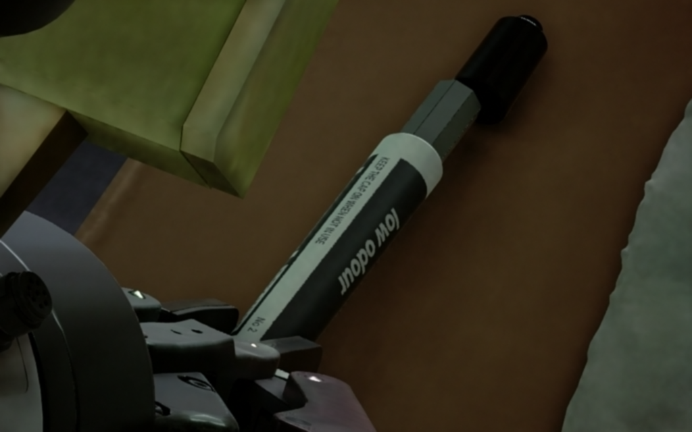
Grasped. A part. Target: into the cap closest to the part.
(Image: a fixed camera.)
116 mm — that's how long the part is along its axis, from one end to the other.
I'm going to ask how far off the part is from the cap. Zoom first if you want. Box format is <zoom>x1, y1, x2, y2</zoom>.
<zoom>350, 10, 550, 210</zoom>
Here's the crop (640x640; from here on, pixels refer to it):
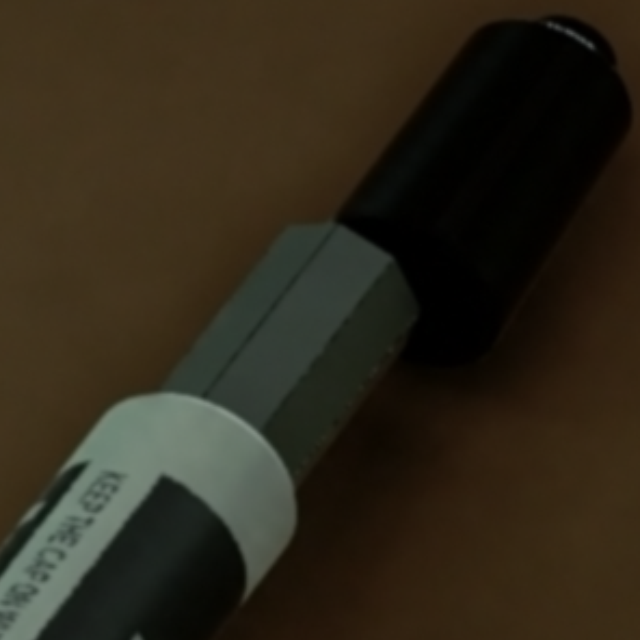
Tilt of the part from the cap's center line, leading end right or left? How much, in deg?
2° right
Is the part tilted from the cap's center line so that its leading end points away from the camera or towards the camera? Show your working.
Leading end at [345, 287]
30 mm back along its center line: [162, 521]
If it were straight, that would be at [164, 545]
The difference has a component of 17.4 px towards the camera
At about 6.99 px/mm, that's 17.4 / 6.99 = 2.5 mm
Its tail end leans asin(2.5 / 30) = 5° that way, so its leading end points away from the camera
So: away
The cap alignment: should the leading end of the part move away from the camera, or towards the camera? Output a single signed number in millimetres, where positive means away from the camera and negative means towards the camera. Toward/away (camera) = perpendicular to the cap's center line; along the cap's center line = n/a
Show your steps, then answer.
Leading end at [345, 287], cap at [406, 291]
Gap along the axis ≈ 4.2 mm
Pushed straight in, it lands at [370, 252]
Its miss has a component of 11.6 px towards the camera
Scale that way ≈ 7.23 px/mm
Offset = 11.6 / 7.23 = 1.6 mm
So: 1.6
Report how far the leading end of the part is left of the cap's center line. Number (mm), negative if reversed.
4.2
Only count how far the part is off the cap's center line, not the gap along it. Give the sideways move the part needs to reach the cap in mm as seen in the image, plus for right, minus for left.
+4.2 mm
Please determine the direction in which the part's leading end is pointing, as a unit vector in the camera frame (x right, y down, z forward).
[0.50, -0.63, 0.59]
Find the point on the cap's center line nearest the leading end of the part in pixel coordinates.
[382, 326]
